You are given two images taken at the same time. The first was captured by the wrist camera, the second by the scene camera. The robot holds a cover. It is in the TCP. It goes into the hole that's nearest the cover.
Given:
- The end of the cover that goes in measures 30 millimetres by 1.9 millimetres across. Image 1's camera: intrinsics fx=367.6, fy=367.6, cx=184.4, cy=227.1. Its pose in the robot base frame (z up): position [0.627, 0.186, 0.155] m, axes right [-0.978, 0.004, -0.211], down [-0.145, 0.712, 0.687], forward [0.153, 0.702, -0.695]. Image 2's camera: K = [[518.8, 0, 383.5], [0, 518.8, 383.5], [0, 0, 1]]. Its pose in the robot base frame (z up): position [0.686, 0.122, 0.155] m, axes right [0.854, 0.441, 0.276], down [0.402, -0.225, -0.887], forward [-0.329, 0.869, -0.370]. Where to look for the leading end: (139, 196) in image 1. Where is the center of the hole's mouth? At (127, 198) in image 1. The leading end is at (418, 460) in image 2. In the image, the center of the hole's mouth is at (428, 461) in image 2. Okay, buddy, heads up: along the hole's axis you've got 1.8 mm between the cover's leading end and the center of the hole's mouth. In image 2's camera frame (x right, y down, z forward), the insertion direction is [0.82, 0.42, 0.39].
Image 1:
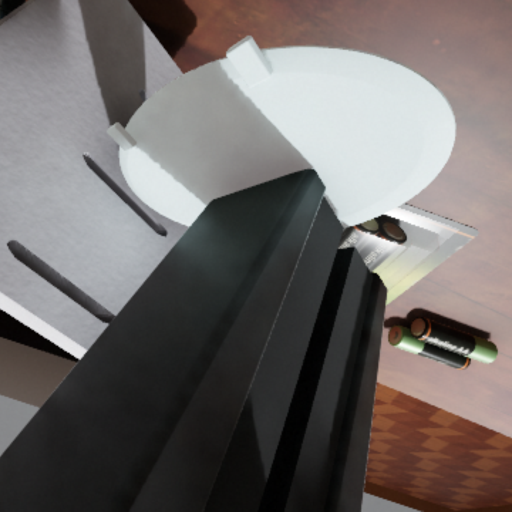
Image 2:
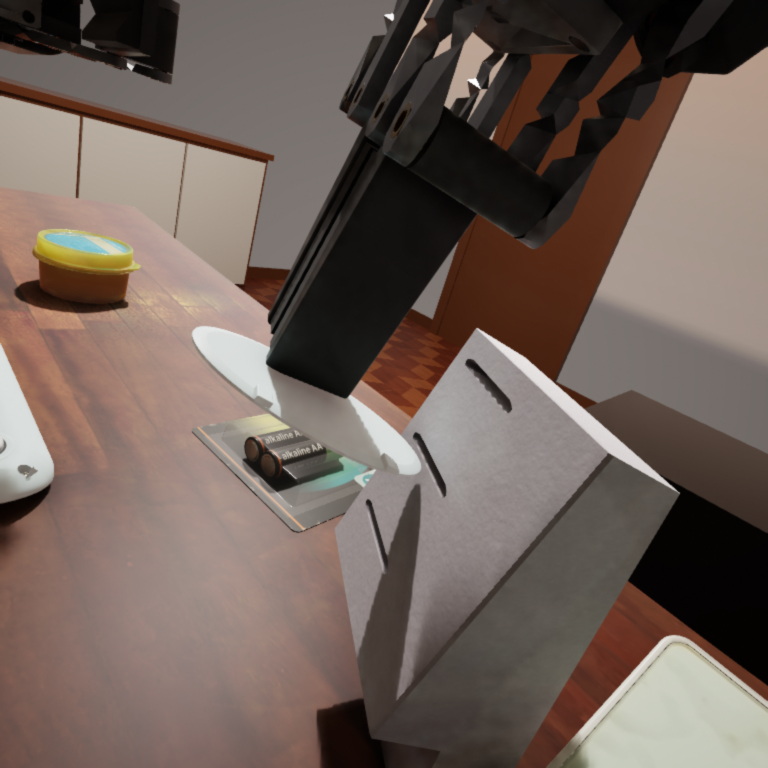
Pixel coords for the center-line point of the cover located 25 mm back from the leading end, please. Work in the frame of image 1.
(200, 179)
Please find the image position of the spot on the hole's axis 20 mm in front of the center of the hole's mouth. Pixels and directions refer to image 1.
(177, 181)
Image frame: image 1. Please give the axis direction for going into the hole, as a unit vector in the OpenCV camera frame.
[-0.66, 0.12, 0.74]
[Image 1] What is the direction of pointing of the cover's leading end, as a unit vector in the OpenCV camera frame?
[-0.60, 0.07, 0.80]
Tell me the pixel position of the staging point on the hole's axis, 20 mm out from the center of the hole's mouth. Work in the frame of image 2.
(369, 433)
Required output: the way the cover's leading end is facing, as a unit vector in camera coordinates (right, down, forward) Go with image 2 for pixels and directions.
[0.76, 0.48, 0.44]
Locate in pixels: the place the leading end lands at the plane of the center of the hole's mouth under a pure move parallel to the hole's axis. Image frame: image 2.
(423, 462)
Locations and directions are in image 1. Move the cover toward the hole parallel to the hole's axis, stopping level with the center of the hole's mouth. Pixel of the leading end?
(135, 197)
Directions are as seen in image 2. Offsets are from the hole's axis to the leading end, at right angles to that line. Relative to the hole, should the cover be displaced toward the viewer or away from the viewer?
Toward the viewer
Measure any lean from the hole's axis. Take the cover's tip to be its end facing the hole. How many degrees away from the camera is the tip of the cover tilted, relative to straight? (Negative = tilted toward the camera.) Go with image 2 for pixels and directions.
4°
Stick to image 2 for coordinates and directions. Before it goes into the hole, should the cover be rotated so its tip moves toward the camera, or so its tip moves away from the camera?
It should be rotated so its tip moves toward the camera.
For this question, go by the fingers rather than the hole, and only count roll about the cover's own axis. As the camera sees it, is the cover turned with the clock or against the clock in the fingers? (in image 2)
against
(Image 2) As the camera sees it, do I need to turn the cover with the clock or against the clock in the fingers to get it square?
with
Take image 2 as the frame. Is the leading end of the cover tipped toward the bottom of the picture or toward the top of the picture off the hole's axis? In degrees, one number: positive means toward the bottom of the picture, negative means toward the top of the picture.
+4
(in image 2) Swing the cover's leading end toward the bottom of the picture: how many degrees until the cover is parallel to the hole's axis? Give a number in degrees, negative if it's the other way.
-4
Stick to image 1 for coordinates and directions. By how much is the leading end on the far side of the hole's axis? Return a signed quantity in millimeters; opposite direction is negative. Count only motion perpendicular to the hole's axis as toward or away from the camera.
+2
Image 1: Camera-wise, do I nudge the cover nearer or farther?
nearer
